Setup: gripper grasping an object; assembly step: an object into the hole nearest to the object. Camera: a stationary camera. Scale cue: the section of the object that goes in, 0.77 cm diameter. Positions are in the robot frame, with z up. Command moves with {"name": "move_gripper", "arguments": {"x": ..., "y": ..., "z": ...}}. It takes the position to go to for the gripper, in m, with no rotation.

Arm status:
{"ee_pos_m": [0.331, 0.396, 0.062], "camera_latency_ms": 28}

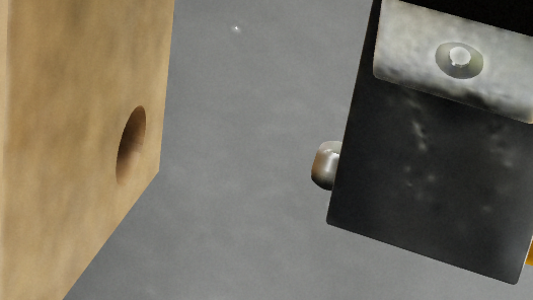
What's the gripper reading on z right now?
0.062 m
